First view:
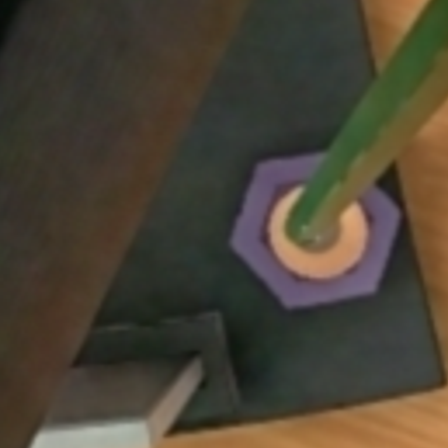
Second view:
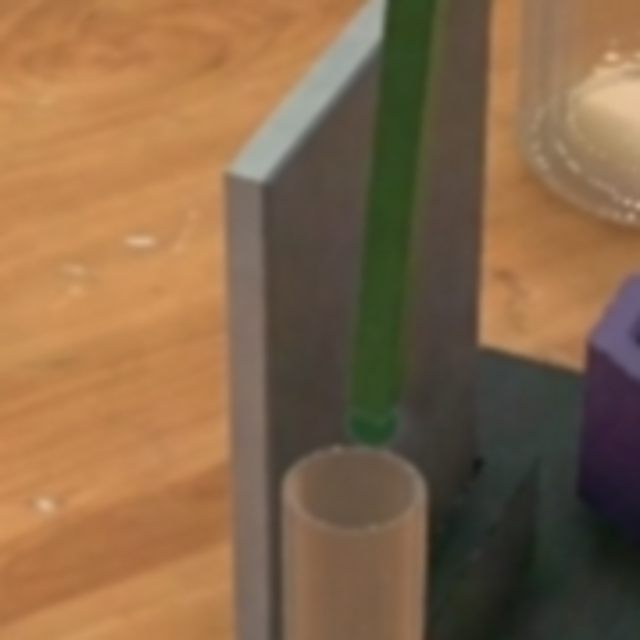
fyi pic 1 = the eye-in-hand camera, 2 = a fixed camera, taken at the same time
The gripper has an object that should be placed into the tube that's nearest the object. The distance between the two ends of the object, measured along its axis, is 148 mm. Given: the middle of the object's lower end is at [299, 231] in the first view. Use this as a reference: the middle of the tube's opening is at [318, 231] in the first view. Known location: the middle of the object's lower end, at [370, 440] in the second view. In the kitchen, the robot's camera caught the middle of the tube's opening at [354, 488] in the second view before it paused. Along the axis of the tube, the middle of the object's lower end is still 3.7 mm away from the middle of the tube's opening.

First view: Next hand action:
Tilt the object's tail end 6° to the left and 9° toward the bottom of the picture, pivoting on its leading end. Move the object 2.5 mm to the right. Then push it straight in.
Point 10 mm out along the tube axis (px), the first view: [319, 231]
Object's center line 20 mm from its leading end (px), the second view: [387, 279]
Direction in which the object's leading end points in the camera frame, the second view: [-0.17, 0.57, 0.81]
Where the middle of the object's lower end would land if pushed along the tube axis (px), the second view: [370, 473]
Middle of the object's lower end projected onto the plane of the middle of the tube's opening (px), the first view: [299, 230]
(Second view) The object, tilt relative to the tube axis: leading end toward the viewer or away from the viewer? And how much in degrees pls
Away, 11°
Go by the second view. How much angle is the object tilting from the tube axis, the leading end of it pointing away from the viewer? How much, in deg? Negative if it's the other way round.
11
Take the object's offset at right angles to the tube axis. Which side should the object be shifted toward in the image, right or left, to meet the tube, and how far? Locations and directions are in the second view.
Left, 1.4 mm
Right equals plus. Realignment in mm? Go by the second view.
-1.4 mm
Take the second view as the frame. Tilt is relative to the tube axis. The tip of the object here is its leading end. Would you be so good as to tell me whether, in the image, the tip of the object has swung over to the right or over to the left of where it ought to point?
It has swung 4° over to the left.
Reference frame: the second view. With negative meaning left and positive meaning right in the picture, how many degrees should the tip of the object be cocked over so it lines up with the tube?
4°
